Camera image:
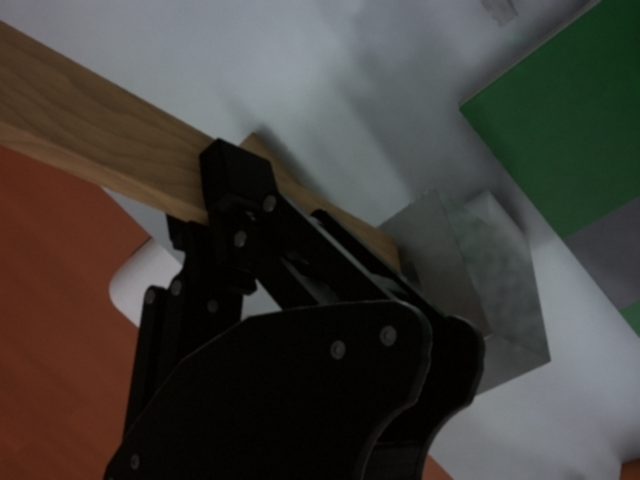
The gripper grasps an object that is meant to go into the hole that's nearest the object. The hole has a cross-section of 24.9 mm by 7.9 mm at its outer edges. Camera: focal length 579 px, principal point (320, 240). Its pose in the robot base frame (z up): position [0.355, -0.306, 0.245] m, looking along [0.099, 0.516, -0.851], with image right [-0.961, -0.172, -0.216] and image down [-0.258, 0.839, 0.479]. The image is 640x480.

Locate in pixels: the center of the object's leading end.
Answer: (392, 271)
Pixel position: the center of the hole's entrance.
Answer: (413, 296)
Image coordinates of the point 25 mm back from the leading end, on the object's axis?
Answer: (346, 249)
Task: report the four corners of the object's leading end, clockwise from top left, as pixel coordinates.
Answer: (379, 245), (395, 237), (406, 300), (389, 307)
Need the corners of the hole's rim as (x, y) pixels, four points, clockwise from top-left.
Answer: (394, 271), (412, 260), (434, 324), (414, 335)
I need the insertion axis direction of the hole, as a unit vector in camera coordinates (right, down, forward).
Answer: [0.68, 0.34, 0.65]
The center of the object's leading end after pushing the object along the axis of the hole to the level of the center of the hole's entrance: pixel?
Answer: (394, 272)
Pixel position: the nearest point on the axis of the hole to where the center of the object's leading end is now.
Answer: (411, 295)
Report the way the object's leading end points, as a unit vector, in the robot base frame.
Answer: [-0.66, 0.50, -0.56]
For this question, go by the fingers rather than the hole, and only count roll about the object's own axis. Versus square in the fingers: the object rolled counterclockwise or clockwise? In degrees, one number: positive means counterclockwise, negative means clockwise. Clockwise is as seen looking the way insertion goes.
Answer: -7
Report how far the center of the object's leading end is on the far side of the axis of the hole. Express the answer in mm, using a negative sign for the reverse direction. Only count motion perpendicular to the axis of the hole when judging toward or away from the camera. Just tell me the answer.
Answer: 11.7
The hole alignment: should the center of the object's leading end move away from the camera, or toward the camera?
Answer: toward
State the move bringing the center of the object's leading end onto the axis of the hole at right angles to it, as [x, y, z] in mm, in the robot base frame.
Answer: [-7.5, 0.7, 10.0]
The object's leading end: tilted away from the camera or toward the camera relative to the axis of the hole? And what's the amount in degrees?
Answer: 1 degree away
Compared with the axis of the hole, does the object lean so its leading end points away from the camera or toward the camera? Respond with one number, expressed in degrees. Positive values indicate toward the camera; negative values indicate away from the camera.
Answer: -1
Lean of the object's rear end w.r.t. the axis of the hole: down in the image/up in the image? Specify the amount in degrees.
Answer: 1 degree down
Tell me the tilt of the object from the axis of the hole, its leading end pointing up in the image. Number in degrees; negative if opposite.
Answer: 1
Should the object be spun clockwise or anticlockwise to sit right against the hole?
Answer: anticlockwise
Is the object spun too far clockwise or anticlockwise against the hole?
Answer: clockwise
